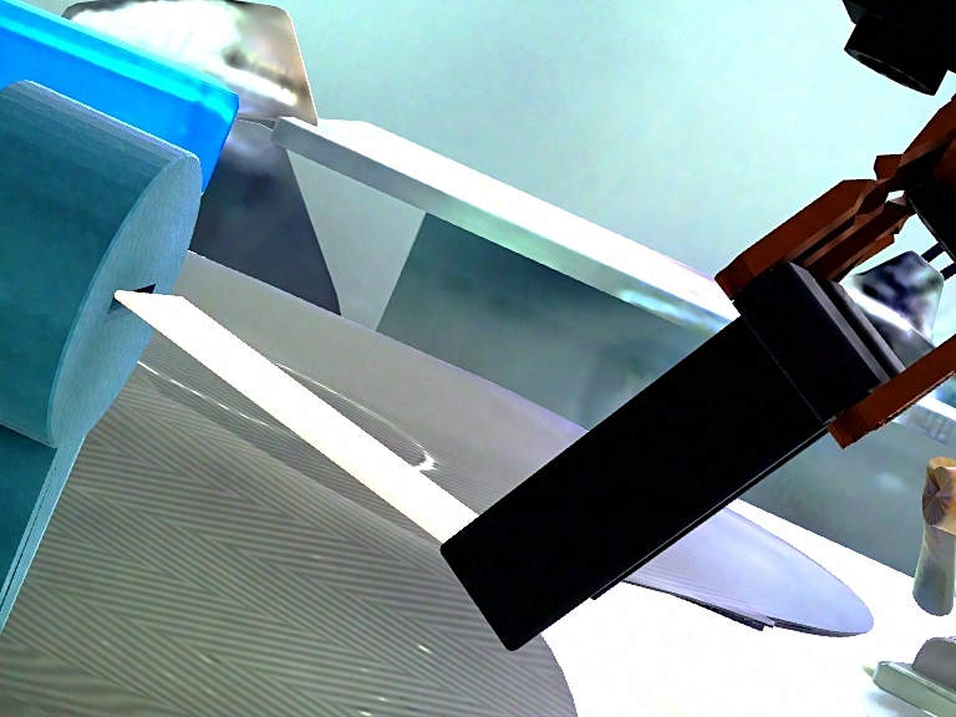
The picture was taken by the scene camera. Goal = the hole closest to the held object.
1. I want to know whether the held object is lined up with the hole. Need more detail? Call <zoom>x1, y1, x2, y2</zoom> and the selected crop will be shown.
<zoom>20, 50, 580, 610</zoom>
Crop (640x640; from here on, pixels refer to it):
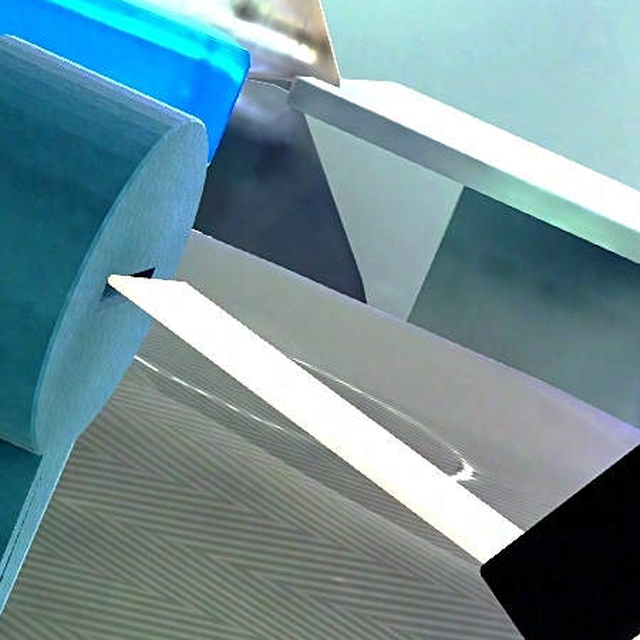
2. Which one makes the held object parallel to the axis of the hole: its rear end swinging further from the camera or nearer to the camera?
Further
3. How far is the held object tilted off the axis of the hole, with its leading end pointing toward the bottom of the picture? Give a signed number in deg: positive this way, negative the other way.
-11
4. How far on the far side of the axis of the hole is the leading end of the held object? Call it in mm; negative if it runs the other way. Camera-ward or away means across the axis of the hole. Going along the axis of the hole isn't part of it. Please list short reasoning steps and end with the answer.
Leading end at [146, 281], hole at [126, 289]
Gap along the axis ≈ 3.6 mm
Pushed straight in, it lands at [127, 272]
Its miss has a component of 6.0 px nearer to the camera
Scale that way ≈ 1.35 px/mm
Offset = 6.0 / 1.35 = 4.4 mm
Answer: -4.4
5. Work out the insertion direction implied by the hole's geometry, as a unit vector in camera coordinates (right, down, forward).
[-0.91, -0.41, 0.02]
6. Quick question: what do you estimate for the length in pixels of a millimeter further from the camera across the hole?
1.3
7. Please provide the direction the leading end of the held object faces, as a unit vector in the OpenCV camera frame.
[-0.79, -0.56, 0.26]
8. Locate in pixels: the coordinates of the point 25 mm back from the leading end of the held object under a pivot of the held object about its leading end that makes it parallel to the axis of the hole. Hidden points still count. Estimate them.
[279, 341]
